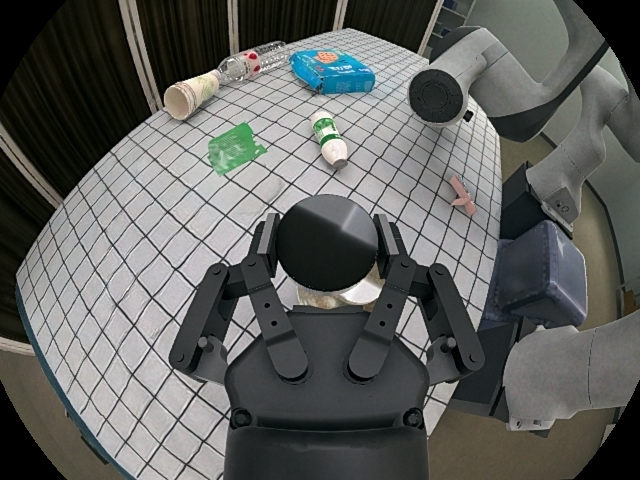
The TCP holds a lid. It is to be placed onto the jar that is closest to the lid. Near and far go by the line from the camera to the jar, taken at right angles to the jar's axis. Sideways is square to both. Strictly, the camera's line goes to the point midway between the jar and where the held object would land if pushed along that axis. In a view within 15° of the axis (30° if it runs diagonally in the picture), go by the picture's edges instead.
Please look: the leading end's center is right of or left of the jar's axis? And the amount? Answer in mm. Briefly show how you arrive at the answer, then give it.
Leading end at (326, 248), jar at (359, 270)
Gap along the axis ≈ 33.9 mm
Pushed straight on, it lands at (320, 265)
Its miss has a component of 36.0 px left
Scale that way ≈ 1.26 px/mm
Offset = 36.0 / 1.26 = 28.6 mm
Answer: 28.6 mm left

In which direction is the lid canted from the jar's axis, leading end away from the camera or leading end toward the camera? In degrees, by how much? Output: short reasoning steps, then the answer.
Leading end at (326, 248)
10 mm back along its center line: (327, 243)
If it were straight, that would be at (329, 242)
The difference has a component of 1.8 px toward the camera
At about 1.45 px/mm, that's 1.8 / 1.45 = 1.2 mm
Its top leans asin(1.2 / 10) = 7° that way, so its leading end points away from the camera
Answer: 7° away

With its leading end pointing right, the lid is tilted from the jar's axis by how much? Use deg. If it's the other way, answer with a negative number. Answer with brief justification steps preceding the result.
Leading end at (326, 248)
10 mm back along its center line: (327, 243)
If it were straight, that would be at (329, 242)
The difference has a component of 1.1 px left
At about 1.61 px/mm, that's 1.1 / 1.61 = 0.7 mm
Its top leans asin(0.7 / 10) = 4° that way, so its leading end points right
Answer: 4
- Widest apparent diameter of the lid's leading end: 95 px
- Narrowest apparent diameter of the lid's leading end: 89 px
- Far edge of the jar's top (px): (373, 246)
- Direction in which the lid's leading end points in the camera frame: [0.00, 0.37, 0.93]
